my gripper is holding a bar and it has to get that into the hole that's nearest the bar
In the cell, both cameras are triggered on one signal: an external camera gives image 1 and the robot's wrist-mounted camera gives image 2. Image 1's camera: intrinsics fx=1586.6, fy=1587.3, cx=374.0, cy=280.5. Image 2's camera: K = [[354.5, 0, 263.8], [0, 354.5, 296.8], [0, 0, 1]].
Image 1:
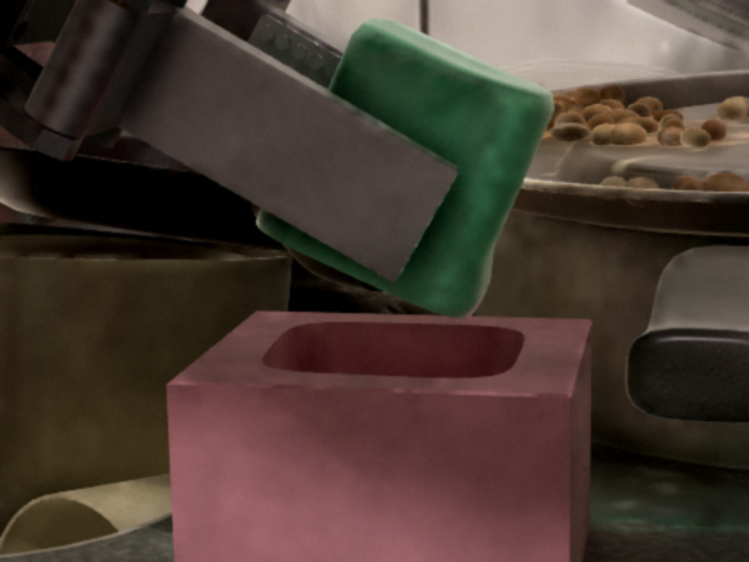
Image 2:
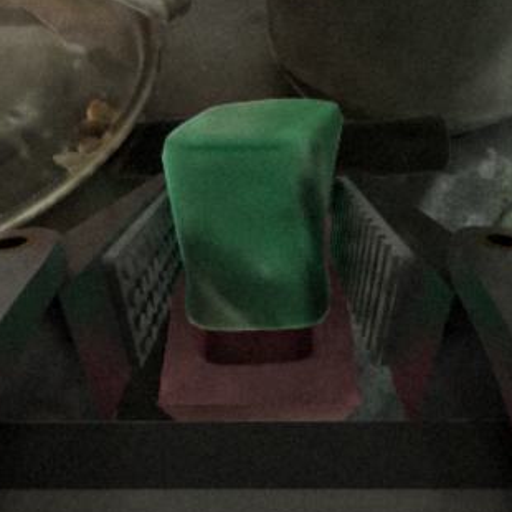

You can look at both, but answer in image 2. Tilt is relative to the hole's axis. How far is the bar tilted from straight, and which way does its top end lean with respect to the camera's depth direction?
23.3 degrees, top end away from the camera
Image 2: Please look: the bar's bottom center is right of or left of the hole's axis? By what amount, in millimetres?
0.4 mm right
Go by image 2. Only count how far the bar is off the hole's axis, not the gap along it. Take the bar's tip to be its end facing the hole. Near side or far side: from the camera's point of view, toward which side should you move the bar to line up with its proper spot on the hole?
Far side
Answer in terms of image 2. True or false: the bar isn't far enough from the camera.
True
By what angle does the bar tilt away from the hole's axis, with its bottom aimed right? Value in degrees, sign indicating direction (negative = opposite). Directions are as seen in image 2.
-0.7
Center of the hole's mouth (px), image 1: (393, 347)
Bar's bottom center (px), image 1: (371, 256)
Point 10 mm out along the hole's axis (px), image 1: (393, 299)
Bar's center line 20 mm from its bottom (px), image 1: (409, 164)
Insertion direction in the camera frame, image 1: [0.02, 0.98, 0.20]
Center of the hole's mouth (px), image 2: (259, 295)
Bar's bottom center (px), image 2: (260, 276)
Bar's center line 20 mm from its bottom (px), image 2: (260, 214)
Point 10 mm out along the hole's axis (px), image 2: (259, 280)
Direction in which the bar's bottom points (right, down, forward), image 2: [0.00, 0.79, 0.62]
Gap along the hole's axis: 18.6 mm
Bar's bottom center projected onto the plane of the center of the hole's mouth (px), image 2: (261, 305)
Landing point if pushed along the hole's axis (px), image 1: (373, 347)
